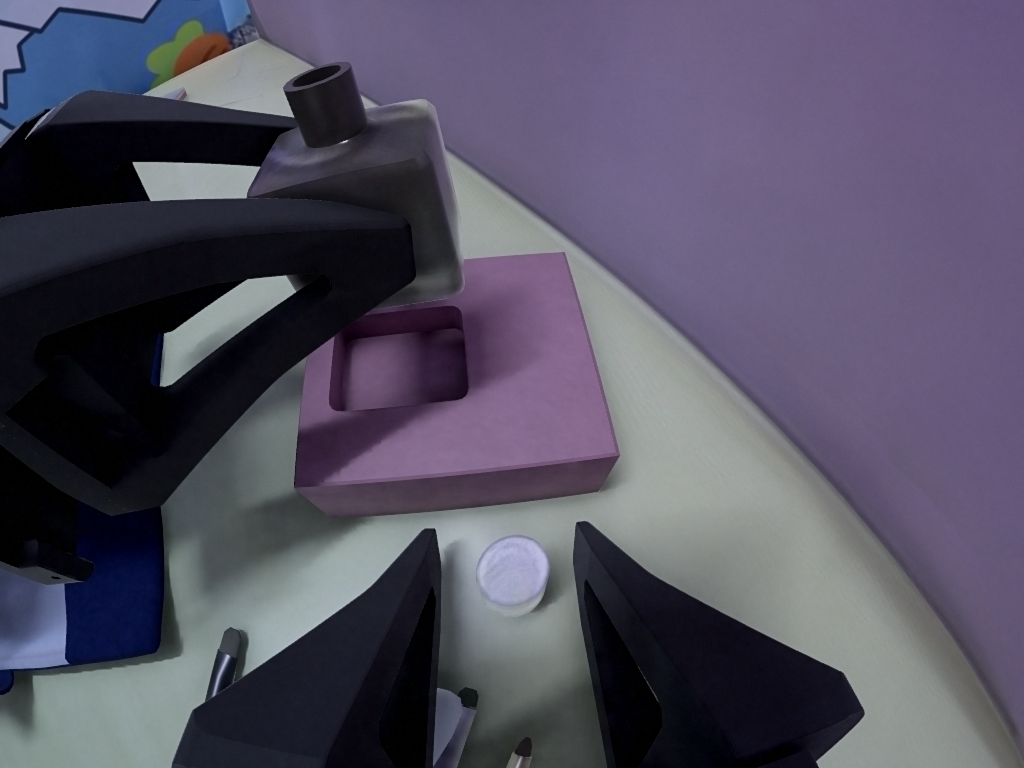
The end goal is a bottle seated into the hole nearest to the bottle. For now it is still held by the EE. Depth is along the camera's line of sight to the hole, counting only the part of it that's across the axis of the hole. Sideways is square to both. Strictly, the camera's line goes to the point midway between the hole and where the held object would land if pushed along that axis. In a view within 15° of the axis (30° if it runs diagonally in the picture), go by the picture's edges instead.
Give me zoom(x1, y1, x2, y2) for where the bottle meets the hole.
zoom(200, 110, 670, 580)
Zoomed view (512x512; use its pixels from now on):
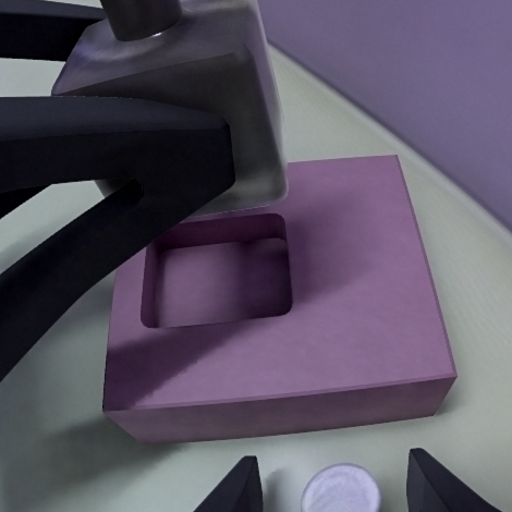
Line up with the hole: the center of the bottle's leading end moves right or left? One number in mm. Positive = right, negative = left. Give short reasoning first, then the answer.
Leading end at (205, 169), hole at (214, 267)
Gap along the axis ≈ 31.9 mm
Pushed straight in, it lands at (230, 263)
Its miss has a component of 16.9 px right
Scale that way ≈ 4.11 px/mm
Offset = 16.9 / 4.11 = 4.1 mm
=> -4.1
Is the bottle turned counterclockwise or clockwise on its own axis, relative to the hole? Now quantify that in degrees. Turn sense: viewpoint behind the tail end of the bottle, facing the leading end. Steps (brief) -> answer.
Across its leading end, its midline runs from (130, 182) to (287, 156)
Matched to the hole, that would run from (130, 184) to (286, 155)
So it's rolled about 1° clockwise
=> clockwise, 1 degree
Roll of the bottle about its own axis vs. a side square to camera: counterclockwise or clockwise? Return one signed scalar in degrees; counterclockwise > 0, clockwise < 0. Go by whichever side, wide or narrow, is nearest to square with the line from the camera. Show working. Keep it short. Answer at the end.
Across its leading end, its midline runs from (130, 182) to (287, 156)
Square to the camera, that would run from (130, 199) to (282, 140)
So it's rolled about 17° clockwise
=> -17
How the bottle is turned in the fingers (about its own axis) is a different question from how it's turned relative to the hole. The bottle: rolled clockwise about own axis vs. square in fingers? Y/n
yes
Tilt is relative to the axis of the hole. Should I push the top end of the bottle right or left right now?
Right
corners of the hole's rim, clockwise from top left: (148, 227), (284, 211), (294, 315), (138, 330)
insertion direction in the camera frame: [-0.02, 0.52, 0.86]
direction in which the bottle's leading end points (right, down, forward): [0.06, 0.50, 0.86]
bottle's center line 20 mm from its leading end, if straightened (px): (185, 84)
